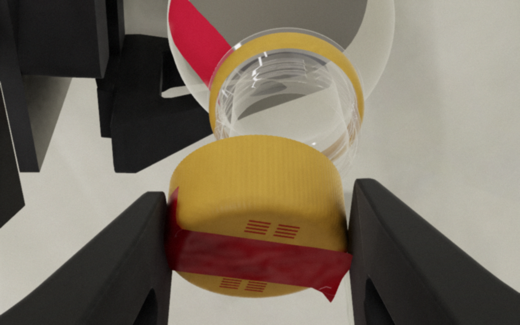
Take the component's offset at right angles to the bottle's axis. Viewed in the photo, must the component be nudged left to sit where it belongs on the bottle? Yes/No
No

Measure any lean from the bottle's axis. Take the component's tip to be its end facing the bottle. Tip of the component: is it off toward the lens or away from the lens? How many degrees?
Toward the lens, 14°

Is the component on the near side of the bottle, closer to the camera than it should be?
No
